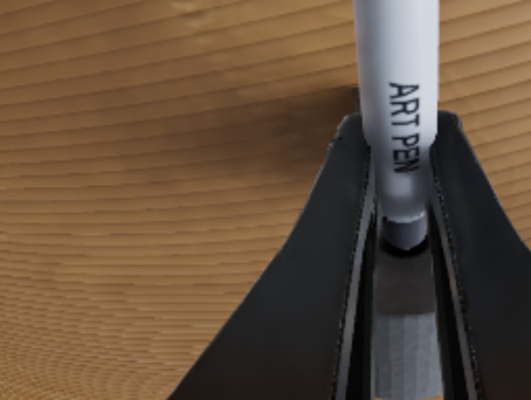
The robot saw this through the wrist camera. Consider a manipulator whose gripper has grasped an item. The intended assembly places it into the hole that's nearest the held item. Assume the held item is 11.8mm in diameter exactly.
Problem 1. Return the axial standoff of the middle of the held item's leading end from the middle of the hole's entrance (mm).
0.7

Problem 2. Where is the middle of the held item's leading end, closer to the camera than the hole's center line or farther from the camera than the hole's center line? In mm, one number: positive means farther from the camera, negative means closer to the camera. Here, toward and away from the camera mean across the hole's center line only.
-3.5

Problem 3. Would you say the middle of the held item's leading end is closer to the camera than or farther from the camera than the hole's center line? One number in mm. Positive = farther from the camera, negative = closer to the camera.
-3.5

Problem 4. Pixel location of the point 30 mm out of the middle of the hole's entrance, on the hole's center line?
[404, 140]

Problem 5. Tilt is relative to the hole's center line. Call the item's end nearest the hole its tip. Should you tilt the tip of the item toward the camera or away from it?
toward

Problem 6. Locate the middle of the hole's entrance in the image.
[404, 237]

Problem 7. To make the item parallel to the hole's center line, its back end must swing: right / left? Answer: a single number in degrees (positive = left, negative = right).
-1

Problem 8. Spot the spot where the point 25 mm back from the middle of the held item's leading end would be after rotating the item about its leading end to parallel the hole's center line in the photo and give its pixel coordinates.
[405, 167]

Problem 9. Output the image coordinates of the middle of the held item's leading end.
[404, 246]

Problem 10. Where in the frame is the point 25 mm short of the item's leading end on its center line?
[403, 194]

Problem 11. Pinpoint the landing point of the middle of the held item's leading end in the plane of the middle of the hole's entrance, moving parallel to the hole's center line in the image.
[404, 248]
